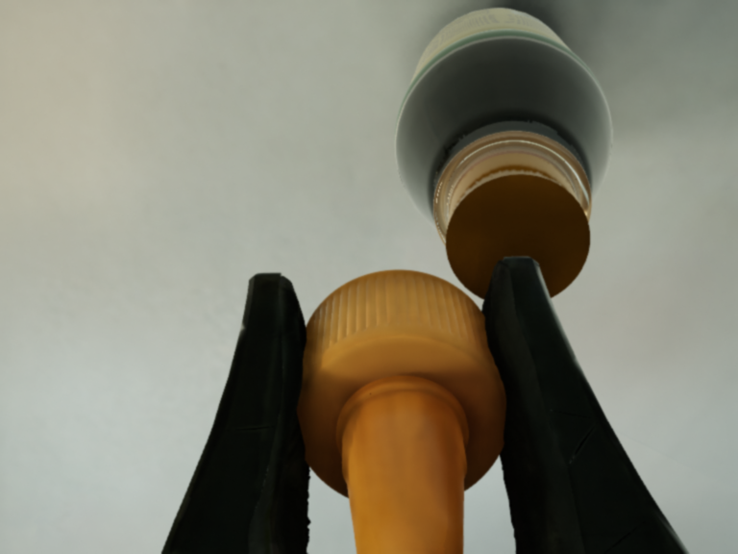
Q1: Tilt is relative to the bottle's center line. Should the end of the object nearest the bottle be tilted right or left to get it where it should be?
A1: right
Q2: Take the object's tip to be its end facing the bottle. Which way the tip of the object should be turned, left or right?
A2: It should be turned to the right.
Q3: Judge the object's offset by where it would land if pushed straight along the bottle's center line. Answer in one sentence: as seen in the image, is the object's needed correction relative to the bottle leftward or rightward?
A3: Its needed correction is rightward.
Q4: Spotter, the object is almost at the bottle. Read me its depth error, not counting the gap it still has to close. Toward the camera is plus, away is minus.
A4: -11 mm
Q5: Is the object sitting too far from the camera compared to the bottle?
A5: Yes
